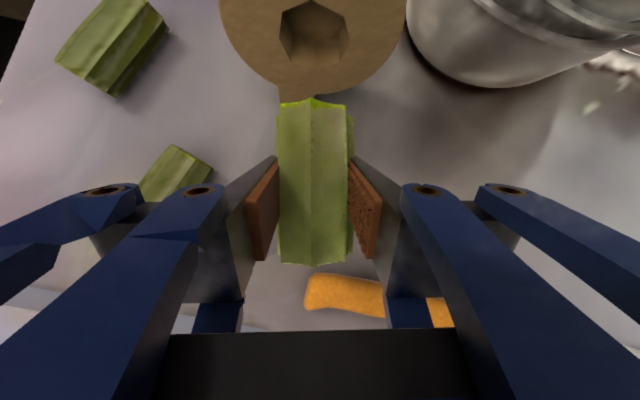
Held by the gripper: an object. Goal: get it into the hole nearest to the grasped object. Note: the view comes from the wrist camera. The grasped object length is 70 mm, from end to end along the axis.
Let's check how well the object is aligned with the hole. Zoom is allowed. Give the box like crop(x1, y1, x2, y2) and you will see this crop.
crop(140, 0, 500, 360)
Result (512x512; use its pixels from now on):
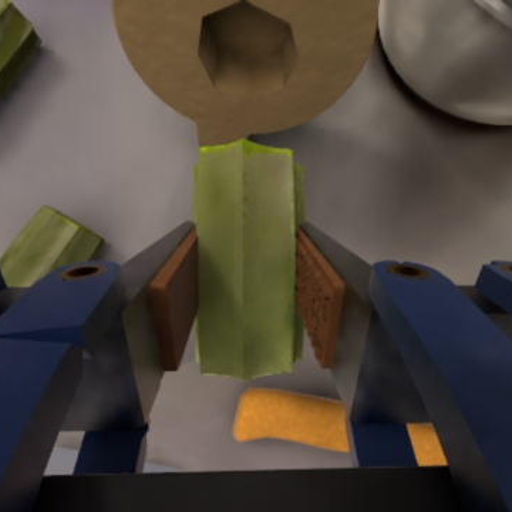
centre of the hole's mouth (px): (246, 58)
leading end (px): (246, 164)
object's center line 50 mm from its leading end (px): (246, 305)
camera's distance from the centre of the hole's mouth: 14.6 cm
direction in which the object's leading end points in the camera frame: [0.00, -1.00, -0.02]
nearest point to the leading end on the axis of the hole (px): (244, 180)
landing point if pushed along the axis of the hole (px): (248, 30)
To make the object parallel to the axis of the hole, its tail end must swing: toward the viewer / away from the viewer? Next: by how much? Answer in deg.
toward, 6 degrees
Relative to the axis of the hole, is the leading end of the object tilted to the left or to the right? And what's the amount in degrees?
left, 1 degree
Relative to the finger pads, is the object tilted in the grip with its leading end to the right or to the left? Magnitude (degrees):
0 degrees
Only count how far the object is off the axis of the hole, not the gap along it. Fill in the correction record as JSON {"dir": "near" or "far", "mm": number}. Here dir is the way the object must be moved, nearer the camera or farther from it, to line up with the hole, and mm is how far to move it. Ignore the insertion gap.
{"dir": "far", "mm": 11.7}
